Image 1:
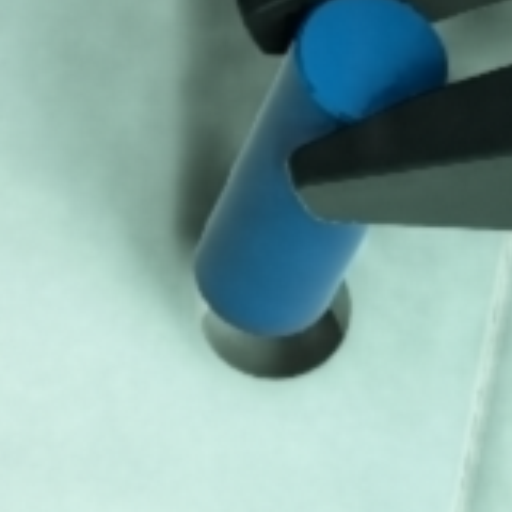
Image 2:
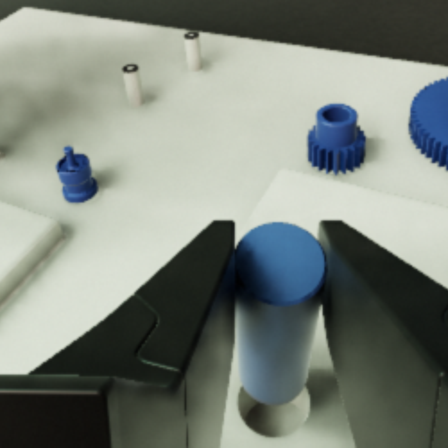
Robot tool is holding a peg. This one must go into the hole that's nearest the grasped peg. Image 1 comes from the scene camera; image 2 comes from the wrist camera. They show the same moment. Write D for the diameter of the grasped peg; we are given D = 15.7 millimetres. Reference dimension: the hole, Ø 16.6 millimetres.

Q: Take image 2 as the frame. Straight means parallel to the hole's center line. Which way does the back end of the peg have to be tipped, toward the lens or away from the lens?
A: Away from the lens
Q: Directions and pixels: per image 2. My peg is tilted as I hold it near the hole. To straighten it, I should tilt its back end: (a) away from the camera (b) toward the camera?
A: a
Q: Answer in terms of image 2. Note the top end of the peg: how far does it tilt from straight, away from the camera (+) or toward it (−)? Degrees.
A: -12°
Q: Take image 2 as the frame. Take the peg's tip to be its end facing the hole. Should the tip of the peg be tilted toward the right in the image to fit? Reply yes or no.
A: yes
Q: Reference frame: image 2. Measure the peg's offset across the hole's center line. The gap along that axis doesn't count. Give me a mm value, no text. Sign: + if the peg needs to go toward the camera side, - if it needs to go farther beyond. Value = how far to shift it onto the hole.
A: 1.5
